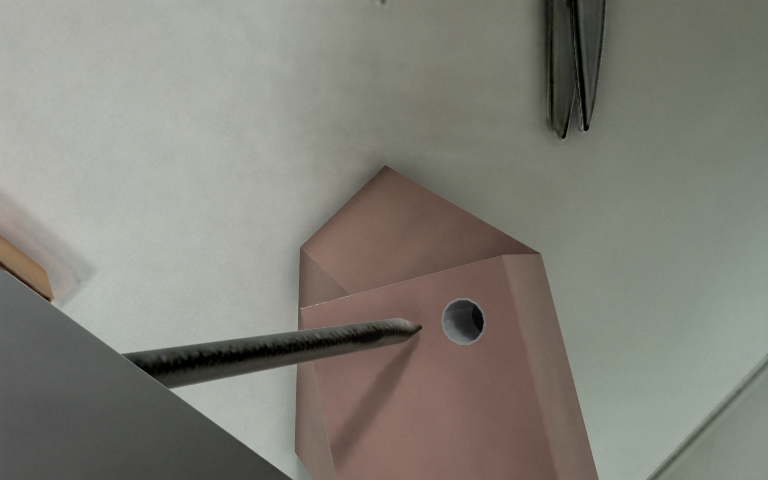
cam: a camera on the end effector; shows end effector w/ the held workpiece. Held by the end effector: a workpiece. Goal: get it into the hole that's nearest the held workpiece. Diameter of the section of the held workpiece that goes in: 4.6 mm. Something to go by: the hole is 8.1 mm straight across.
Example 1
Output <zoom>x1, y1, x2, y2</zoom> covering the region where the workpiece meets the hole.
<zoom>340, 240, 510, 410</zoom>
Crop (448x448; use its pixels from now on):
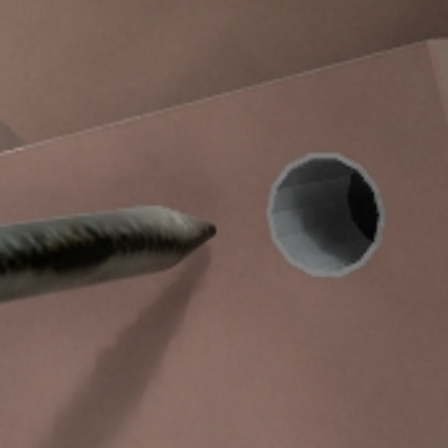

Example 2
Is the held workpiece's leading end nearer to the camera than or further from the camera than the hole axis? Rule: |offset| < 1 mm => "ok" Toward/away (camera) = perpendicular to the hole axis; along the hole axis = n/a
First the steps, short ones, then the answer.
Leading end at x=210, y=229, hole at x=324, y=214
Gap along the axis ≈ 2.0 mm
Pushed straight in, it lands at x=222, y=227
Its miss has a component of 102.4 px further from the camera
Scale that way ≈ 12.74 px/mm
Offset = 102.4 / 12.74 = 8.0 mm
=> Further

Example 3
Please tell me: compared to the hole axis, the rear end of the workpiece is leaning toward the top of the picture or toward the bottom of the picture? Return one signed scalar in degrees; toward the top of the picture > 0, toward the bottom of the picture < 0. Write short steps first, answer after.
Leading end at x=210, y=229
20 mm back along its center line: x=70, y=253
If it were straight, that would be at x=71, y=260
The difference has a component of 7.2 px toward the top of the picture
At about 16.17 px/mm, that's 7.2 / 16.17 = 0.4 mm
Its rear end leans asin(0.4 / 20) = 1° that way, so its leading end points toward the bottom of the picture
=> +1
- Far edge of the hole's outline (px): x=273, y=226
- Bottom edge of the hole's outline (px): x=338, y=271
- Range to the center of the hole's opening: 13.5 cm
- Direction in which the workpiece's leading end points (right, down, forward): [0.48, 0.03, 0.88]
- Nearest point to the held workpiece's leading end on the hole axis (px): x=313, y=217
